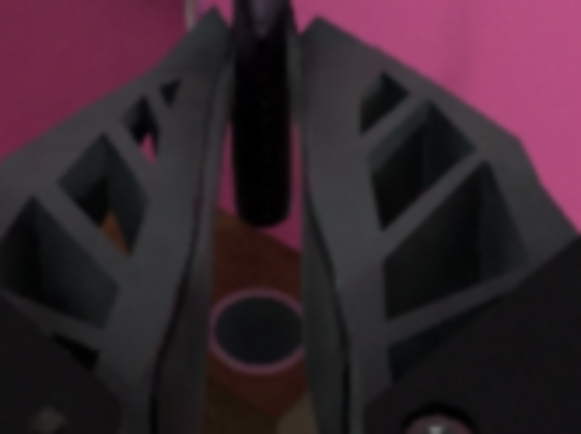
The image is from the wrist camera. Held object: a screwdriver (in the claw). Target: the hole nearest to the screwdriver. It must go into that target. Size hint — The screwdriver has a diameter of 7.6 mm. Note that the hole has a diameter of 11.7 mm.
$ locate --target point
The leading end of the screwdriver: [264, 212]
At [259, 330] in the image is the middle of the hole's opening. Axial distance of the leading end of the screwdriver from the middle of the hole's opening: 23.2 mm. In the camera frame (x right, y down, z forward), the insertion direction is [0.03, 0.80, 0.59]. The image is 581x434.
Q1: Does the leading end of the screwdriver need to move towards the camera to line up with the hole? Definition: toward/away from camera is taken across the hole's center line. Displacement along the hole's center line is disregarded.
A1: no
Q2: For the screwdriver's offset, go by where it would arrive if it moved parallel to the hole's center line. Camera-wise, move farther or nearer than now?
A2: Farther
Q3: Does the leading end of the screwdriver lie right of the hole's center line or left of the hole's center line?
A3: right
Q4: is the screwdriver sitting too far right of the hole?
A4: yes
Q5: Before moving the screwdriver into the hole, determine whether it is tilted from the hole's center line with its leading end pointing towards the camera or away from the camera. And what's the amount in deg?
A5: towards, 5°
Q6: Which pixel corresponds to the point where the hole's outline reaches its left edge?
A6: [213, 330]
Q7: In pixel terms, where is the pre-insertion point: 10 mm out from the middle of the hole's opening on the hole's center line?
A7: [258, 277]
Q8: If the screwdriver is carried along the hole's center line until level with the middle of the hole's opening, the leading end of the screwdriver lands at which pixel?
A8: [264, 339]
